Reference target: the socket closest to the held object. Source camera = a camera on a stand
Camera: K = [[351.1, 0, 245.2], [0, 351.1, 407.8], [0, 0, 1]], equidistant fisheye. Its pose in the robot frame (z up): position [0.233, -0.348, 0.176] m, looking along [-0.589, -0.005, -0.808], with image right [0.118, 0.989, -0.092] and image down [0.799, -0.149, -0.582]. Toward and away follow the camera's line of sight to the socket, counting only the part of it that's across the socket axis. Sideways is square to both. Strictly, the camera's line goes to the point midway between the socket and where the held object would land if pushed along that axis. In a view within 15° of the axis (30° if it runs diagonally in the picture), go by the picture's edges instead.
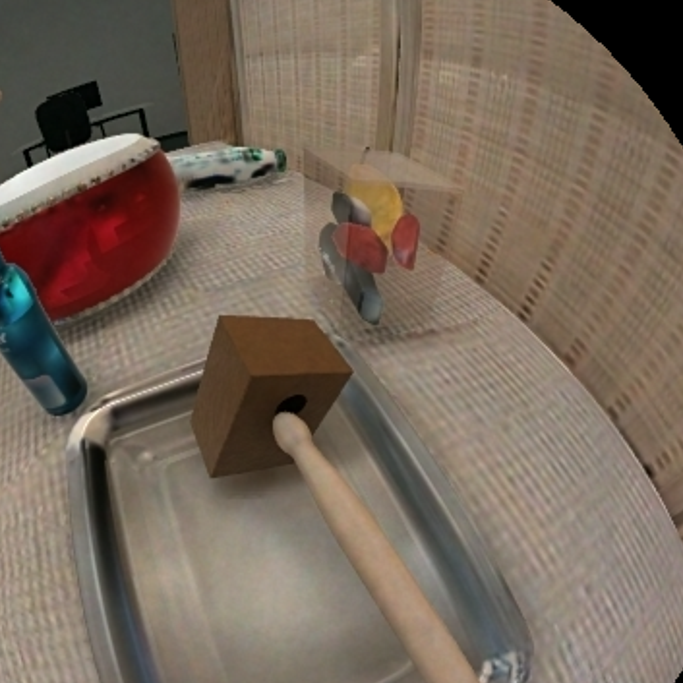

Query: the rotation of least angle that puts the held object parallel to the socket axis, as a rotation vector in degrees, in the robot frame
[0, -1, -6]
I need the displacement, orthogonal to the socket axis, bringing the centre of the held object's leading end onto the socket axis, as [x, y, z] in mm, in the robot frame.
[-1.5, 6.1, 0.5]
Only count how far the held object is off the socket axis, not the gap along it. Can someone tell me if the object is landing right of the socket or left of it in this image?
It's landing left of it.
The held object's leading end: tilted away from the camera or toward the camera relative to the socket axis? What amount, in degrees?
toward, 2 degrees
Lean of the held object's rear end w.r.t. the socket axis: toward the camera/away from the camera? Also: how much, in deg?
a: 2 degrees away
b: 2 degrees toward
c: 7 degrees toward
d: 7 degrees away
a
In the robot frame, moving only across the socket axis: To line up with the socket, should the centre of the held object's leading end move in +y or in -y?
+y
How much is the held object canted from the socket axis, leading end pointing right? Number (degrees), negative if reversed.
-5
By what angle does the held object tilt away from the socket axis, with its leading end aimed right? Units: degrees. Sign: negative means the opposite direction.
-5
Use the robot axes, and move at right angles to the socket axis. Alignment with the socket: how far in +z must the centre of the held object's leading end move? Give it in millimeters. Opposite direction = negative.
0
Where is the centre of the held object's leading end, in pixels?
(279, 415)
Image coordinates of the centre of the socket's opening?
(291, 406)
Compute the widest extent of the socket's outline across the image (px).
35 px
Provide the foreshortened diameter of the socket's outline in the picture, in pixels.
18 px
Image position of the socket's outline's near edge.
(286, 398)
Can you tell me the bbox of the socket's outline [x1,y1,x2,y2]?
[275, 394, 306, 418]
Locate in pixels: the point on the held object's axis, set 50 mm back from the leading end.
(347, 517)
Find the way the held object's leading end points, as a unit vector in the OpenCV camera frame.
[-0.44, -0.71, 0.54]
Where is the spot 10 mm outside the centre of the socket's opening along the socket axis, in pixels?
(301, 425)
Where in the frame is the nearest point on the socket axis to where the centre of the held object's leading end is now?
(293, 409)
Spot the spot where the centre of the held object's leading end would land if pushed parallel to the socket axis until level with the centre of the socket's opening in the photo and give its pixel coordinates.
(277, 412)
